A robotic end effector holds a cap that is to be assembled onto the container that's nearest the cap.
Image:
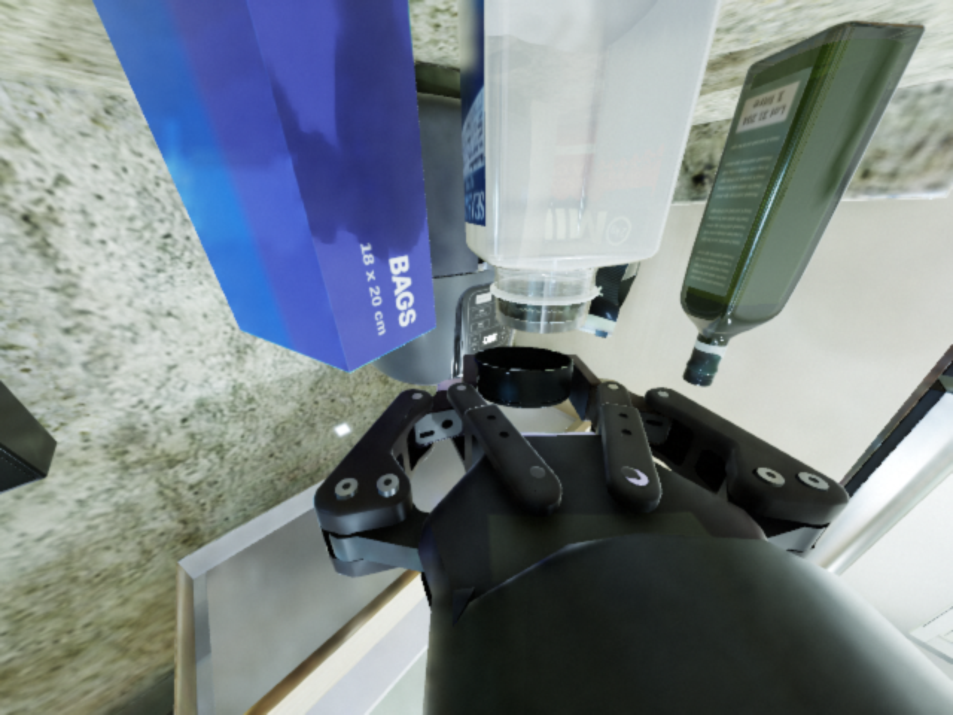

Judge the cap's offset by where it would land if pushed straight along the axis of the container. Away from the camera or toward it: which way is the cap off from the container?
toward

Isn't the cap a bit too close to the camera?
Yes

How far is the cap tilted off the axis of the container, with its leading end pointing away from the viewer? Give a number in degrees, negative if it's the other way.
12

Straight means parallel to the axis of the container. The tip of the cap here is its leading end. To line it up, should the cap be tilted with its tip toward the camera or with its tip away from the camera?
Tilt it 12° with its tip toward the camera.
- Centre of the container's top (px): [539, 317]
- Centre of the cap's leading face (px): [522, 356]
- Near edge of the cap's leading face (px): [519, 371]
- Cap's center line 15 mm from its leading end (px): [520, 382]
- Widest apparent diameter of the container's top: 90 px
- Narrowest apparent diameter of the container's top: 29 px
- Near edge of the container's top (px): [539, 334]
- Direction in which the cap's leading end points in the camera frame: [0.01, -0.97, -0.26]

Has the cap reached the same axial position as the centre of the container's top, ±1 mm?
No
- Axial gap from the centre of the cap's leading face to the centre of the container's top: 20 mm
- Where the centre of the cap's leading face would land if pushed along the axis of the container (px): [524, 323]
